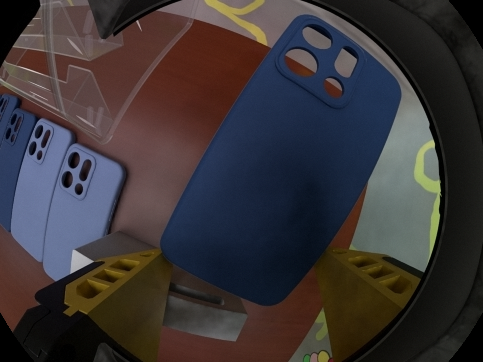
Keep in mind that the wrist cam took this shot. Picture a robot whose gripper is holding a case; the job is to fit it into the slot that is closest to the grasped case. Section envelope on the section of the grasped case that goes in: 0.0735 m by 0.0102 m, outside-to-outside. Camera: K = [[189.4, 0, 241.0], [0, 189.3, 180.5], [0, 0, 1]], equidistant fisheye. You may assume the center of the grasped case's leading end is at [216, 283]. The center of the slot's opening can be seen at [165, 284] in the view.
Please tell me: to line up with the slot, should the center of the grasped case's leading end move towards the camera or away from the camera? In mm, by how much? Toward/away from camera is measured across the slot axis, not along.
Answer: away, 8.0 mm
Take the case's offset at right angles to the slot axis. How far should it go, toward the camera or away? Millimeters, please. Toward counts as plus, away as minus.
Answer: -8.0 mm
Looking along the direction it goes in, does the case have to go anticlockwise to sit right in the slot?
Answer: Yes
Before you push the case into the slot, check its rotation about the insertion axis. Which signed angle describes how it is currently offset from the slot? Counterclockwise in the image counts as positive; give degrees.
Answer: -6.2°
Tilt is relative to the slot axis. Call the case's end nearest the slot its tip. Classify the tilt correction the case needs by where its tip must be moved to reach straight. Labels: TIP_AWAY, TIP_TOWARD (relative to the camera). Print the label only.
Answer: TIP_TOWARD
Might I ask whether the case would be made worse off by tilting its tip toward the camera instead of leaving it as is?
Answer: No
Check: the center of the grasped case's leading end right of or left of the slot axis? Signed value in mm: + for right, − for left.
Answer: 27.2
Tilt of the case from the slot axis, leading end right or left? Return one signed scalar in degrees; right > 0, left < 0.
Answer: -9.9
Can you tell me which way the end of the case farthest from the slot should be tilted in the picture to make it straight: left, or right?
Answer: Left
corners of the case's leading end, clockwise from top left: [168, 250], [264, 298], [265, 309], [162, 259]
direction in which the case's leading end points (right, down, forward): [-0.51, 0.85, 0.11]
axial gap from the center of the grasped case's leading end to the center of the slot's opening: 16.2 mm
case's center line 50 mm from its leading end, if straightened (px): [248, 195]
